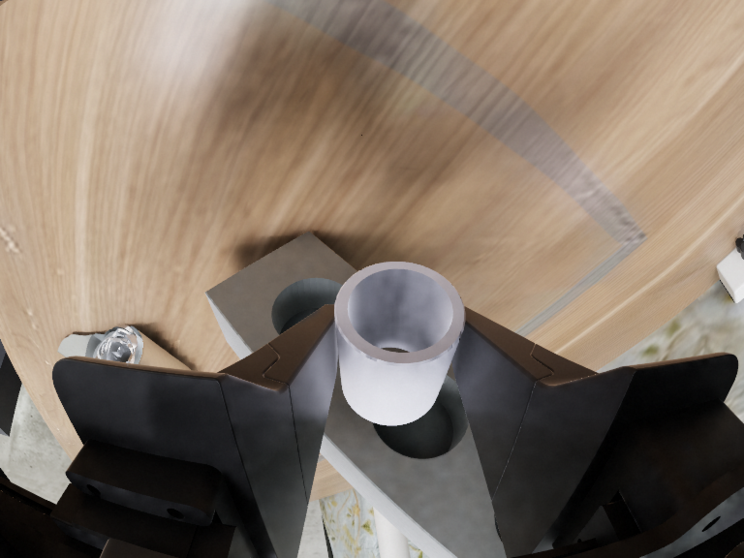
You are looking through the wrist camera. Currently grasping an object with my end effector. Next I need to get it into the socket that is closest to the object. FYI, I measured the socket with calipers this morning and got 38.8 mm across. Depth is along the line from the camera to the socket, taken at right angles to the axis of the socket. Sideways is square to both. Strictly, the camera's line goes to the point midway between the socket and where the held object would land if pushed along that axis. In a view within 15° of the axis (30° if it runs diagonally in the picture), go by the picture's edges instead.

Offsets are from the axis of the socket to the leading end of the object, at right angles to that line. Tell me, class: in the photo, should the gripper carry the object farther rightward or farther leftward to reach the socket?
It should carry it farther rightward.
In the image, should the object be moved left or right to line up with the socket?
Right
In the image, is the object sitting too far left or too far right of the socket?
Left
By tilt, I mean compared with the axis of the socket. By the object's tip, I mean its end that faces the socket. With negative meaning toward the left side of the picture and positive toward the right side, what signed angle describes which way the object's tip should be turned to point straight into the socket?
-3°
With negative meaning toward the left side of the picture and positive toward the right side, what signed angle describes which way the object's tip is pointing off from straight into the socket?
+3°
